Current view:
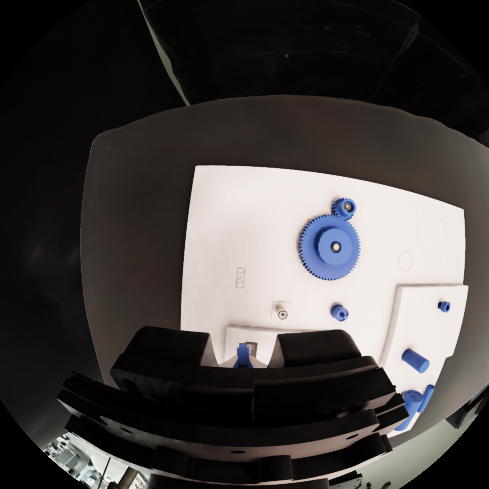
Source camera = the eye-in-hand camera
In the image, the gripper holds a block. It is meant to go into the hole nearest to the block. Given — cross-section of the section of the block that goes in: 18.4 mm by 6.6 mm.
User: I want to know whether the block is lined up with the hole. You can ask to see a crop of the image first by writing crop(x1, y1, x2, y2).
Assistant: crop(190, 290, 290, 390)
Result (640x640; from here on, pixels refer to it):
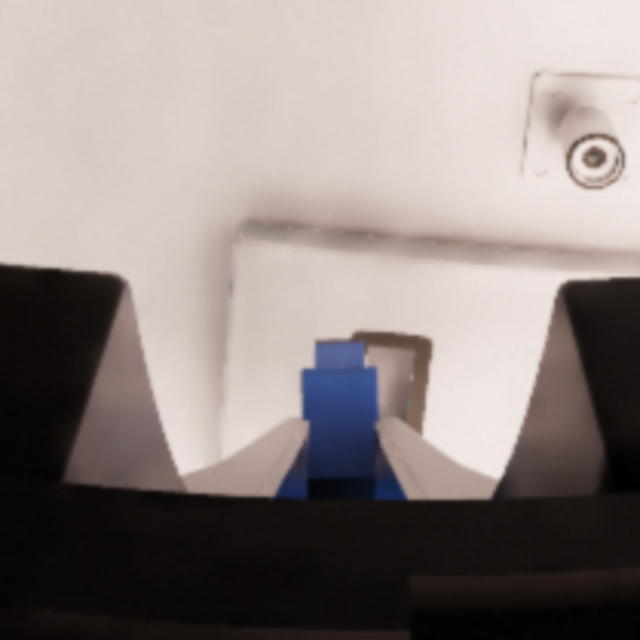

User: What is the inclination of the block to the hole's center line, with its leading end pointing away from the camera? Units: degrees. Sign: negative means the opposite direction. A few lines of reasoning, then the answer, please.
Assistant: If it were straight, the block would be seen about 28° from end-on
It's seen about 33° from end-on
Its rear end leans 33 - 28 = 5° away from the camera, so its leading end points toward the camera
Answer: -5

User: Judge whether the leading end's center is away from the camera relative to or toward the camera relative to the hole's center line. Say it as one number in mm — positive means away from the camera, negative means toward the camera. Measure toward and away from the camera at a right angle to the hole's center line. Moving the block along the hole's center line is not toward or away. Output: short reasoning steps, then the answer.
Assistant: Leading end at x=341, y=394, hole at x=385, y=401
Gap along the axis ≈ 21.0 mm
Pushed straight in, it lands at x=354, y=332
Its miss has a component of 64.4 px toward the camera
Scale that way ≈ 5.63 px/mm
Offset = 64.4 / 5.63 = 11.4 mm
Answer: -11.4

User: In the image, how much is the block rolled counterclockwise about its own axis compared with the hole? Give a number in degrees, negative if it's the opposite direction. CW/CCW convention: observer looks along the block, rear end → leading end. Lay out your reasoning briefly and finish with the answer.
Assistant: Across its leading end, its midline runs from x=317, y=395 to x=366, y=394
Matched to the hole, that would run from x=317, y=393 to x=365, y=396
So it's rolled about 7° counterclockwise
Answer: 7

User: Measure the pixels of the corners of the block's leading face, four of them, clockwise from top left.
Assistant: x=314, y=339, x=363, y=338, x=367, y=446, x=320, y=448

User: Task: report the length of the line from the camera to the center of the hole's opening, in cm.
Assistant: 20.4 cm

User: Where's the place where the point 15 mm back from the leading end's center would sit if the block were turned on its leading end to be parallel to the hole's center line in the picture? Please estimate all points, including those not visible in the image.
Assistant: x=330, y=448
